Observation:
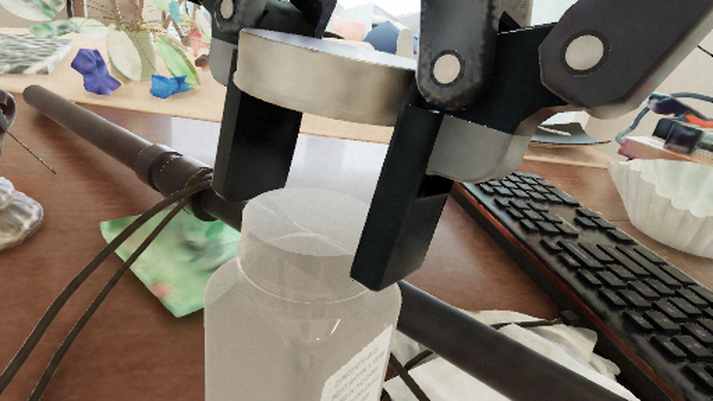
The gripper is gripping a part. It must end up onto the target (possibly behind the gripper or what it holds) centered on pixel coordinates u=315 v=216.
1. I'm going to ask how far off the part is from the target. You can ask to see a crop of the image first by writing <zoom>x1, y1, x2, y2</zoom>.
<zoom>120, 0, 500, 380</zoom>
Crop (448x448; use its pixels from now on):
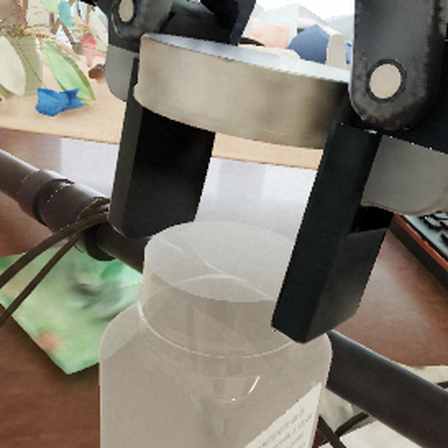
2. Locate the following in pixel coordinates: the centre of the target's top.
(230, 255)
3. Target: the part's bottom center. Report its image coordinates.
(258, 116)
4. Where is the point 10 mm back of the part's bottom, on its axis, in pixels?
(268, 61)
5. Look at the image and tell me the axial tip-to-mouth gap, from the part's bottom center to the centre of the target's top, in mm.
30.8
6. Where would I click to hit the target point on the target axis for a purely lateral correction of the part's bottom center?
(249, 114)
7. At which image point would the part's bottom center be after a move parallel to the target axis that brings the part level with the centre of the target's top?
(238, 258)
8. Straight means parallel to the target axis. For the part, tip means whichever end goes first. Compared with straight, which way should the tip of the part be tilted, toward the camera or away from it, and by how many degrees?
Away from the camera, 2°
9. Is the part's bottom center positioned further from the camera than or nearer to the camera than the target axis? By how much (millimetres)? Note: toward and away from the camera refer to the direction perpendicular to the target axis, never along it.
1.2 mm nearer
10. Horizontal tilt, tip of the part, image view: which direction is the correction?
Right
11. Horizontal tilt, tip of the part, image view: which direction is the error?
Left
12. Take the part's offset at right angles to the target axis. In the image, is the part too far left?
No
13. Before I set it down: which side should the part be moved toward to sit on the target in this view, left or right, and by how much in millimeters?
Left, 1.7 millimeters
